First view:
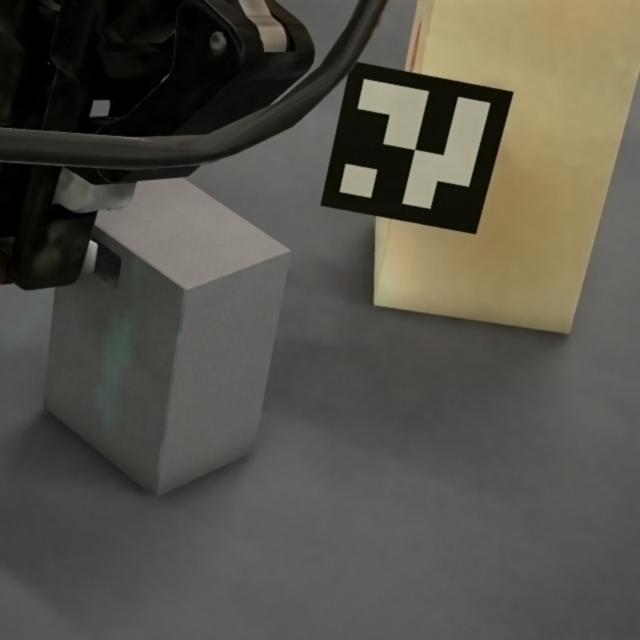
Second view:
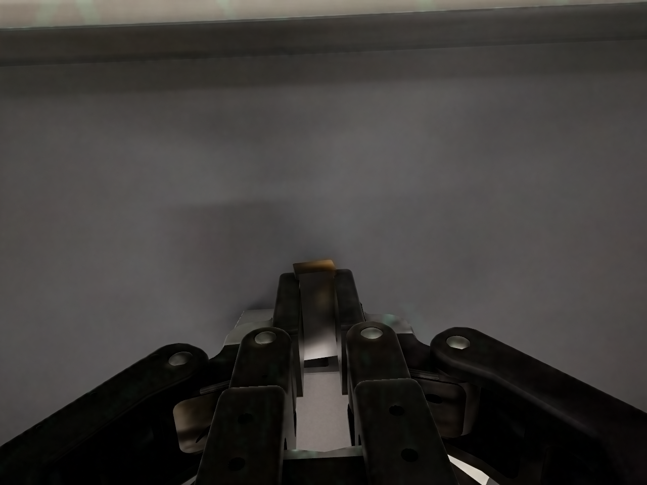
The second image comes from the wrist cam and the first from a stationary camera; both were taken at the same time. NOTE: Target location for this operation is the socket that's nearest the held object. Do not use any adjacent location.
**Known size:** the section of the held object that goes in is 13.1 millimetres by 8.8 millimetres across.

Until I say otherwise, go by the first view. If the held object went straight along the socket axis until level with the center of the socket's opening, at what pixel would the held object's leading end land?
[93, 246]
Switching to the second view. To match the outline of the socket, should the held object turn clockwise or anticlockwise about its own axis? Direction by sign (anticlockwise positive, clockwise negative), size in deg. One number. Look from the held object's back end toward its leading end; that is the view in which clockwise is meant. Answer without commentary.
-10
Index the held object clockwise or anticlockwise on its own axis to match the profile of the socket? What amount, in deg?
clockwise, 10 degrees
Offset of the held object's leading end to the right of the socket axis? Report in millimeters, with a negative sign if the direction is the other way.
4.1
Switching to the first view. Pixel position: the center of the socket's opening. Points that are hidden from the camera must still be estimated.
[102, 261]
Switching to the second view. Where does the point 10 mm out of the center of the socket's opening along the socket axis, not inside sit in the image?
[305, 333]
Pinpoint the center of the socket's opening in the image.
[307, 360]
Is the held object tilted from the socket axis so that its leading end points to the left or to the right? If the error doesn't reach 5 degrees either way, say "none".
none
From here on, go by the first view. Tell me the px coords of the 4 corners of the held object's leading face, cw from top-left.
[67, 229], [98, 243], [93, 273], [63, 258]
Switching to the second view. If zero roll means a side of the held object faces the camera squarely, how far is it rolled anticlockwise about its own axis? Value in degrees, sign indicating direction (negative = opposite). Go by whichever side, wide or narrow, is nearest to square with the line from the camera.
8
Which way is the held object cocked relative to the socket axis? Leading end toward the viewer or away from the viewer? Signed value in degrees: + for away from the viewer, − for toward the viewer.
11
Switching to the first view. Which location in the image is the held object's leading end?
[80, 251]
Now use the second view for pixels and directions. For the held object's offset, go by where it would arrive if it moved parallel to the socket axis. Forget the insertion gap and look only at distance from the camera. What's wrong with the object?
Too close to the camera.
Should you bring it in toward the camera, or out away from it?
Out away from it
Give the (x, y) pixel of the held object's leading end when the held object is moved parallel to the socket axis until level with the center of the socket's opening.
[319, 363]
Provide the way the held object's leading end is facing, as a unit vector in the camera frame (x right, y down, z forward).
[0.04, 0.94, 0.35]
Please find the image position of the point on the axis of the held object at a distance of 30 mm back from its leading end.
[314, 271]
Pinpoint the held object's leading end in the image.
[318, 350]
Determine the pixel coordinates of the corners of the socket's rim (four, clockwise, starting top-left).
[287, 355], [328, 353], [329, 366], [284, 368]
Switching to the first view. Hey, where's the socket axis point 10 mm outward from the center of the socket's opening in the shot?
[74, 271]
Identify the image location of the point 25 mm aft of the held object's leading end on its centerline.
[10, 260]
